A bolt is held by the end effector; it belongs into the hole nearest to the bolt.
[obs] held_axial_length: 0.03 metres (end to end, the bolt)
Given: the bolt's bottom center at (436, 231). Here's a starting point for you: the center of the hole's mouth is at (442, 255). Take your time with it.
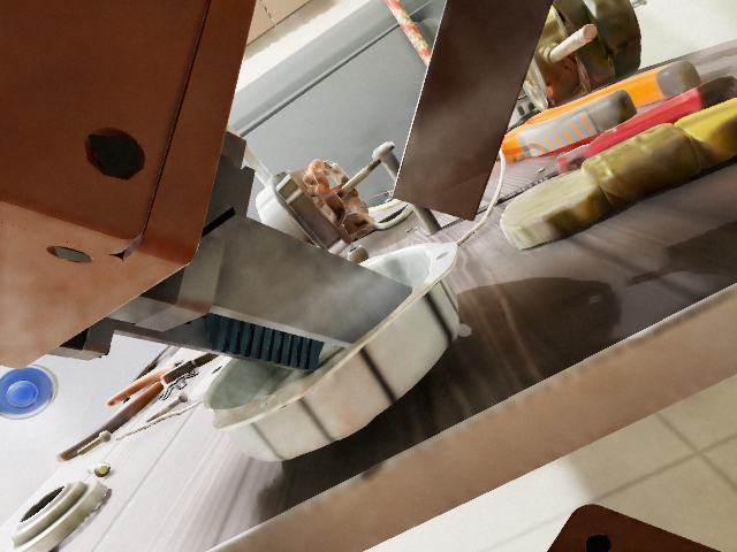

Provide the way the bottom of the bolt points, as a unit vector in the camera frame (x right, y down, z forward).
[0.56, 0.80, 0.19]

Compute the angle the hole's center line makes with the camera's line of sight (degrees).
75°

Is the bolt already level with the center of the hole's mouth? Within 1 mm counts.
No

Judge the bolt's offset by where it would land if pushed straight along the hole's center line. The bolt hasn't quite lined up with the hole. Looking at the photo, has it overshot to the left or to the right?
It has overshot to the right.

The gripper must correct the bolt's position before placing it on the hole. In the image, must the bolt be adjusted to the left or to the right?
To the left

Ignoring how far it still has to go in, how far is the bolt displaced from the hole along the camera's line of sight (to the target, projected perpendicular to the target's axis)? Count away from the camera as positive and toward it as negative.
+2.4 mm

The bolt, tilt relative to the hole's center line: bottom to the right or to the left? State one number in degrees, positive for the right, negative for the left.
+3

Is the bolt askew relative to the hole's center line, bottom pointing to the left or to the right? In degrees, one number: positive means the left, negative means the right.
-3

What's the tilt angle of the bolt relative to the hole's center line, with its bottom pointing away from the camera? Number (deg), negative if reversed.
-1

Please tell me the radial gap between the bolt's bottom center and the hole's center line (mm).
3.0 mm
